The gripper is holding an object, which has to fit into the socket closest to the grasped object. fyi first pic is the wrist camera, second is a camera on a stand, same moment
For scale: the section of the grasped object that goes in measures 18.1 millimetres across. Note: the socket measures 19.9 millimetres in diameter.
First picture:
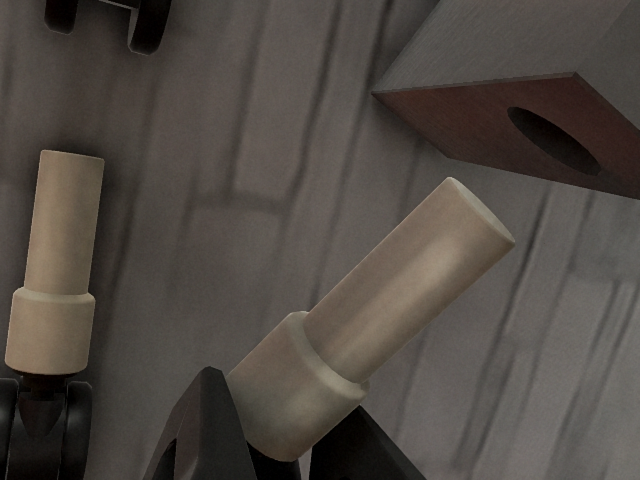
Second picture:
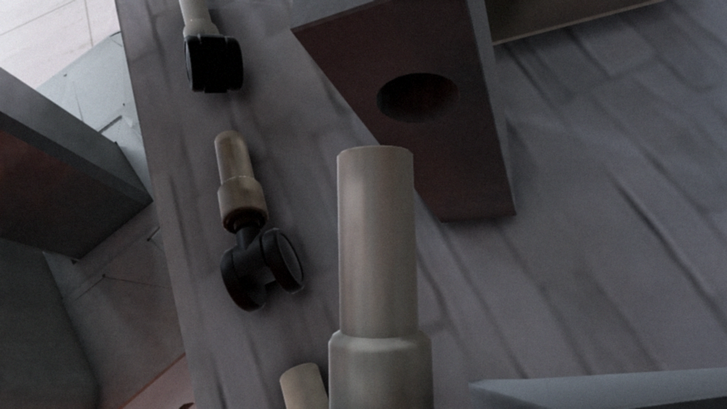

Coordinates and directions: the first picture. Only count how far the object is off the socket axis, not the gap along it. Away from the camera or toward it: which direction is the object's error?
Toward the camera.
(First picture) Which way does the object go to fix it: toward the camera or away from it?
Away from the camera, 12 mm.
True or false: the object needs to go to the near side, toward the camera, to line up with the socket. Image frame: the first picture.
False
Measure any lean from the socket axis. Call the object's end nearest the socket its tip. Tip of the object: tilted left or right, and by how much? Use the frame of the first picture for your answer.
Right by 8.8°
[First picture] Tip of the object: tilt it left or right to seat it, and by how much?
Left by 8.8°
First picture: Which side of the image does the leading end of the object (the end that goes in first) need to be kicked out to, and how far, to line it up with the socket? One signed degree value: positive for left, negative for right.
8.8°
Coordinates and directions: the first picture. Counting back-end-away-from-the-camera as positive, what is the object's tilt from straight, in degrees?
12.3 degrees
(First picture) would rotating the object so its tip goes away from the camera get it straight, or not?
yes
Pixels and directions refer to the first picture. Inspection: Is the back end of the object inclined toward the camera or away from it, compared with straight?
The back end is inclined 12.3° away from the camera.
